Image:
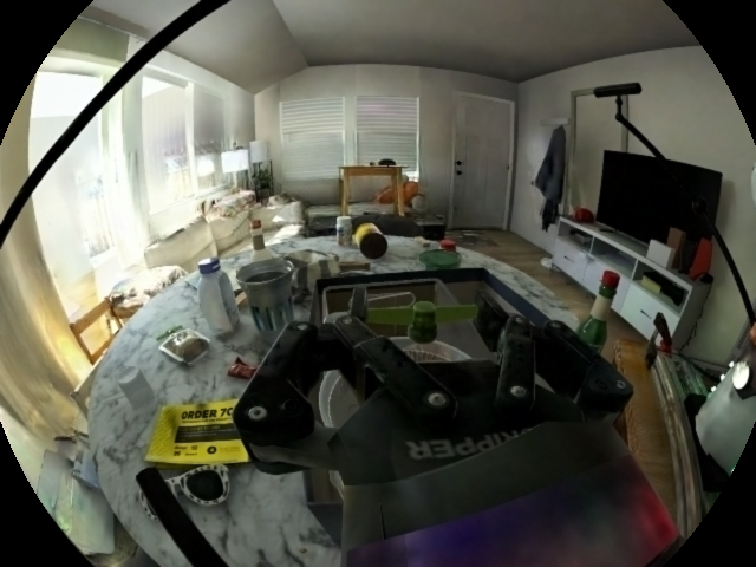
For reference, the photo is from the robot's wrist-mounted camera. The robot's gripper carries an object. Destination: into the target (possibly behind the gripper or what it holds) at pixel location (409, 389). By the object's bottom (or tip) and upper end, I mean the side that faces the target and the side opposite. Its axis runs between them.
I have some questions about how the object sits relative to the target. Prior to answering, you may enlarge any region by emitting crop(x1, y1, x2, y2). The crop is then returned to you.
crop(250, 267, 550, 567)
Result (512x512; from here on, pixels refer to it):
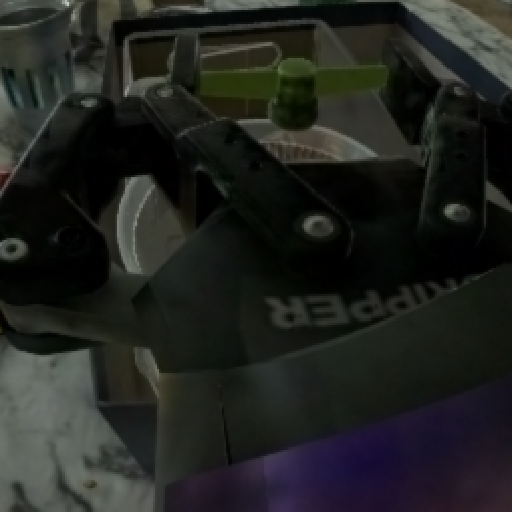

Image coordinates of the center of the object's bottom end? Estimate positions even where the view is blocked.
[292, 119]

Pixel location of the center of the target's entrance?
[270, 208]

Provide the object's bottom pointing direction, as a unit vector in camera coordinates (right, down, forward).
[0.01, 0.90, 0.44]

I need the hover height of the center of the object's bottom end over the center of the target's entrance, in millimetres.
34.6 mm

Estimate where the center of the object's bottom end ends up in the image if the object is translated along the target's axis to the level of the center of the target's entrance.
[285, 188]

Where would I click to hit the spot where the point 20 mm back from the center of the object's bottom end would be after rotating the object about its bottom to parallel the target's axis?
[297, 71]

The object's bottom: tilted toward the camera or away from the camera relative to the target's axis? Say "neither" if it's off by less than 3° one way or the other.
neither

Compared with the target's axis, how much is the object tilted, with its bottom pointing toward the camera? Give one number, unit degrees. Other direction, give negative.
-1

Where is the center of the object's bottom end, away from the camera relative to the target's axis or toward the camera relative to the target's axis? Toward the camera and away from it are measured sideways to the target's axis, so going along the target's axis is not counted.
Away
